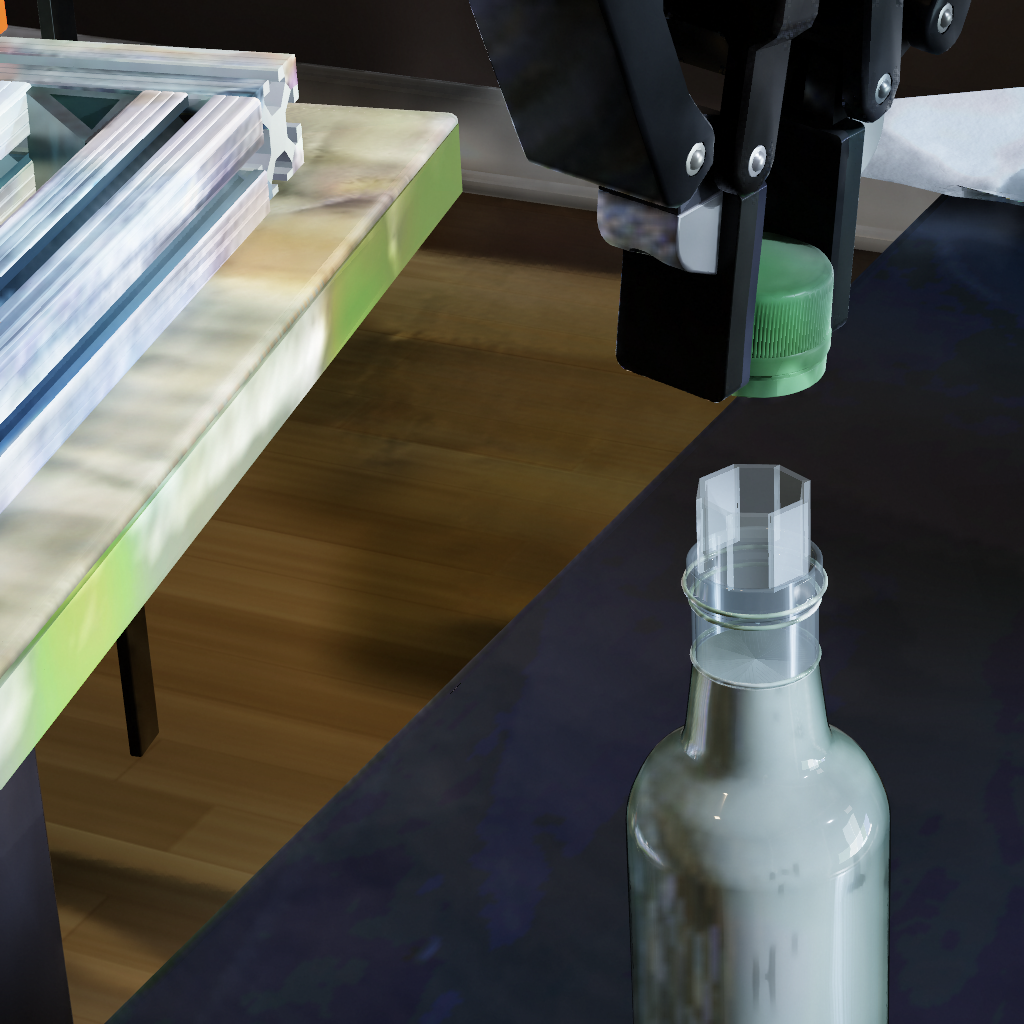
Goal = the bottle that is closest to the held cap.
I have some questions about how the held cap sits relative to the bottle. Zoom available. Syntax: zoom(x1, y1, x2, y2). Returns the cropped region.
zoom(590, 260, 960, 630)
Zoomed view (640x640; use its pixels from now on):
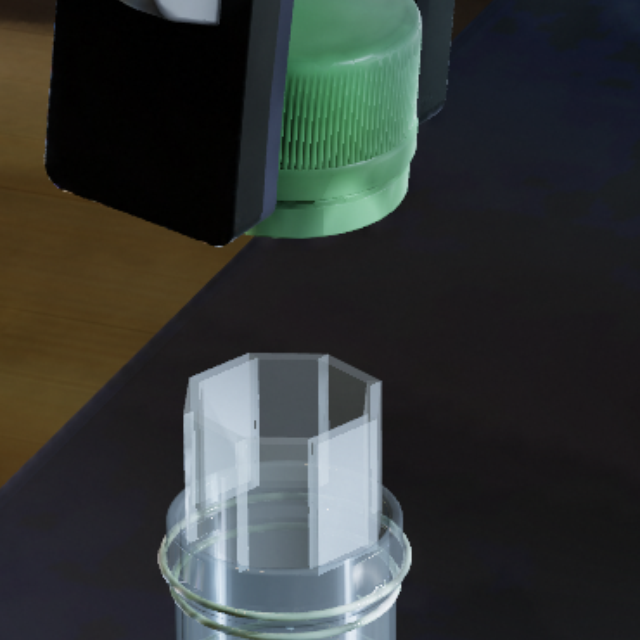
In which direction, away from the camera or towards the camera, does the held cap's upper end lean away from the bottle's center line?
towards
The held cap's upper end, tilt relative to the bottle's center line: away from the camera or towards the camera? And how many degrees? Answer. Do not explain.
2° towards
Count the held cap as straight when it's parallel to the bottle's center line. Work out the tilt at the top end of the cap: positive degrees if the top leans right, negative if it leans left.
+4°
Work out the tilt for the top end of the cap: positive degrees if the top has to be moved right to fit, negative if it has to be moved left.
-4°
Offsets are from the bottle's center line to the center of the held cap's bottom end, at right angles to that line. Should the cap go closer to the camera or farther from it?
Farther
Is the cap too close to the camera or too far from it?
Too close
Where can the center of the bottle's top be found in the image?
(282, 397)
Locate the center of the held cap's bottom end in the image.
(276, 177)
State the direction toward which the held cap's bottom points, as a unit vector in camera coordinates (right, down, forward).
[-0.02, 0.86, 0.51]
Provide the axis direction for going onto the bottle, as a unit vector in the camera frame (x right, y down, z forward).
[0.05, 0.88, 0.47]
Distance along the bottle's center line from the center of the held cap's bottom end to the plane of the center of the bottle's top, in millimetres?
30.1 mm
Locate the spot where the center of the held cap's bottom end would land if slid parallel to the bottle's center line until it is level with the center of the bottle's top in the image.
(280, 453)
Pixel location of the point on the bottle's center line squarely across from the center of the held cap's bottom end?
(279, 125)
